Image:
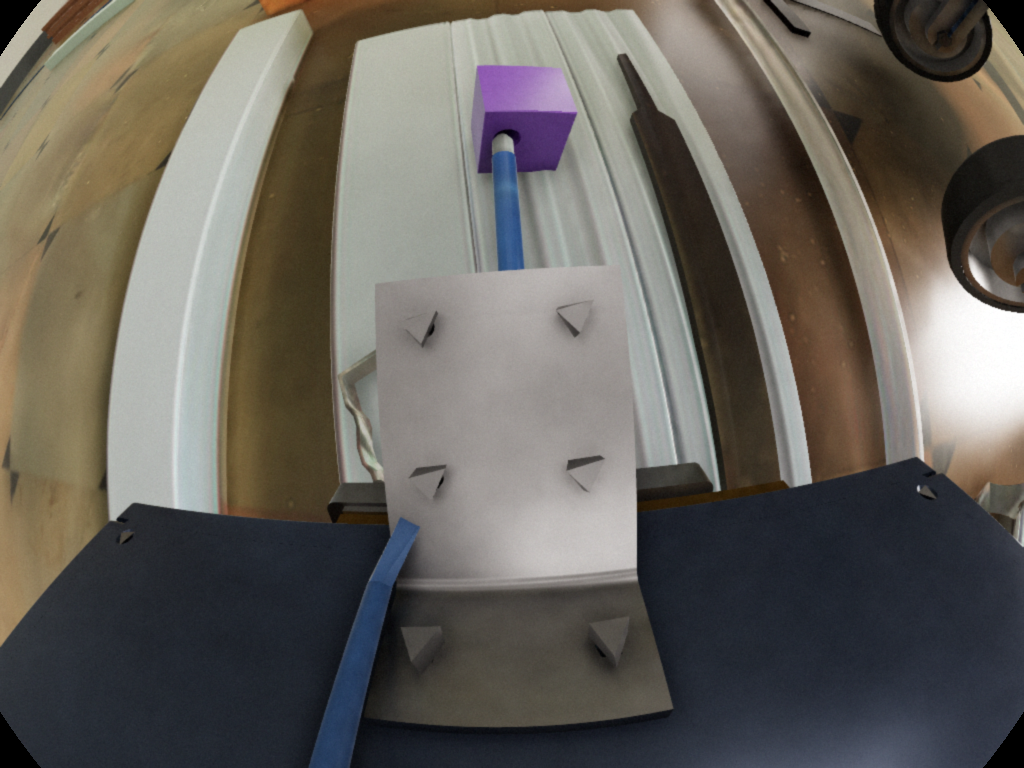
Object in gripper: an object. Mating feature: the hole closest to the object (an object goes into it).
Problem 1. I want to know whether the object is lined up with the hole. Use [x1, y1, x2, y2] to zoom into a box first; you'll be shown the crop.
[450, 100, 550, 200]
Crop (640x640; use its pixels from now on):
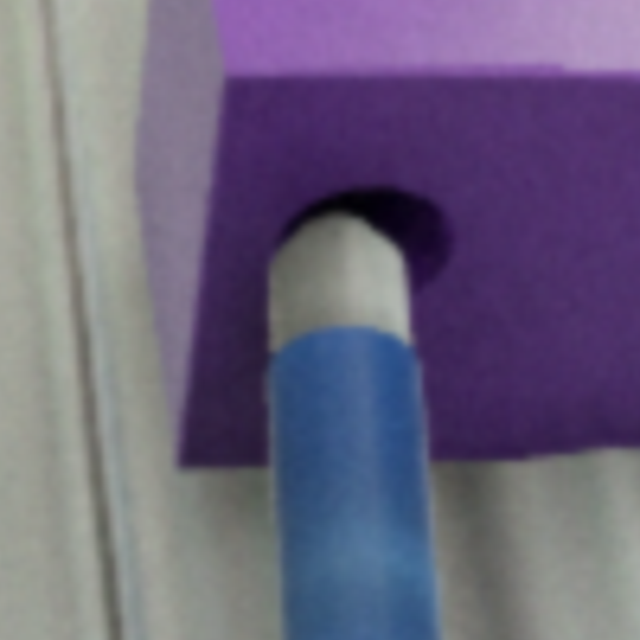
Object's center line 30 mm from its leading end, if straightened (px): (400, 572)
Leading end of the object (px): (334, 237)
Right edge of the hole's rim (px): (455, 233)
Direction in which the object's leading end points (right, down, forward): [-0.06, -0.99, 0.11]
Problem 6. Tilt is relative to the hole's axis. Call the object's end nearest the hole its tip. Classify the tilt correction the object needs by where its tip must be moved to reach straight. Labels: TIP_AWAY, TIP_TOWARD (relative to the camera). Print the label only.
TIP_AWAY
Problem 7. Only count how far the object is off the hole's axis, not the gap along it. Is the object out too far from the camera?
No
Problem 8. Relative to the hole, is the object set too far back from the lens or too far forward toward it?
Too far forward toward the lens, 4.5 mm.
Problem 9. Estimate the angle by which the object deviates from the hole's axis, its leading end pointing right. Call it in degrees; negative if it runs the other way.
5
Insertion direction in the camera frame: [-0.15, -0.97, 0.17]
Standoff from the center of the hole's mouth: 0.25 cm
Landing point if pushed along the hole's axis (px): (329, 212)
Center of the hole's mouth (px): (363, 249)
